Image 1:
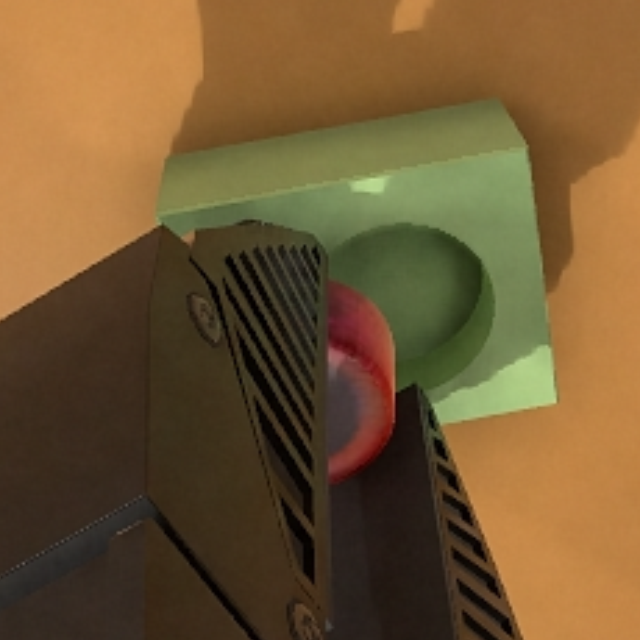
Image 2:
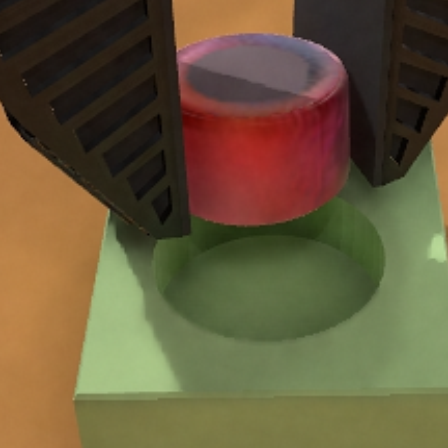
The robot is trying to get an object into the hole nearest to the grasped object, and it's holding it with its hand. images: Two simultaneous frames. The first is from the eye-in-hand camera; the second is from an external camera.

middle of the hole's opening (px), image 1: (399, 312)
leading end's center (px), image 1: (308, 347)
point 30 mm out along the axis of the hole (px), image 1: (430, 444)
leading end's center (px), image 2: (254, 176)
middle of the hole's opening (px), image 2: (269, 256)
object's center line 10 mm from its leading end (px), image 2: (250, 108)
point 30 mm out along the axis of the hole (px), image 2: (264, 46)
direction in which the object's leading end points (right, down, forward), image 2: [-0.01, 0.84, 0.54]
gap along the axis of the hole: 1.3 mm
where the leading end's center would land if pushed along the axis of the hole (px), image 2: (254, 184)
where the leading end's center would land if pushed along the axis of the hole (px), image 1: (308, 341)
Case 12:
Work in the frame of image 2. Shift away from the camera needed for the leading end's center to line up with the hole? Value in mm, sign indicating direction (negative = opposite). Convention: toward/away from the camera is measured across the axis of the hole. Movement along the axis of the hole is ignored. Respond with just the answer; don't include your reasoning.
-13.8
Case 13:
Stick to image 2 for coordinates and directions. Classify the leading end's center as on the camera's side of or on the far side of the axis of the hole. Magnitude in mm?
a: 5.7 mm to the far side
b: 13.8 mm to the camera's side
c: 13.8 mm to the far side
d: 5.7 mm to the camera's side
c
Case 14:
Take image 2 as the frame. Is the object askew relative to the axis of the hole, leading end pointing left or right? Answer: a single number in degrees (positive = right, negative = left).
1
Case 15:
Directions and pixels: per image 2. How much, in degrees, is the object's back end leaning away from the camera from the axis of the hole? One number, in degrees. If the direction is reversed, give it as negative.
6
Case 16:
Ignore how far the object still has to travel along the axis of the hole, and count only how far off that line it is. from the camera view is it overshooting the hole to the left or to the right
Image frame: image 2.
to the left
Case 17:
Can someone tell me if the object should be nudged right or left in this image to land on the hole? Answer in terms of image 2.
It should be nudged right.
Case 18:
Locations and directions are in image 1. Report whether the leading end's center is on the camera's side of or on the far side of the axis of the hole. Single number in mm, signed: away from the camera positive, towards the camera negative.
2.4
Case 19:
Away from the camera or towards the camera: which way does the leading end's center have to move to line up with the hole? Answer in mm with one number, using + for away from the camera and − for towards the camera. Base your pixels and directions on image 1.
-2.4
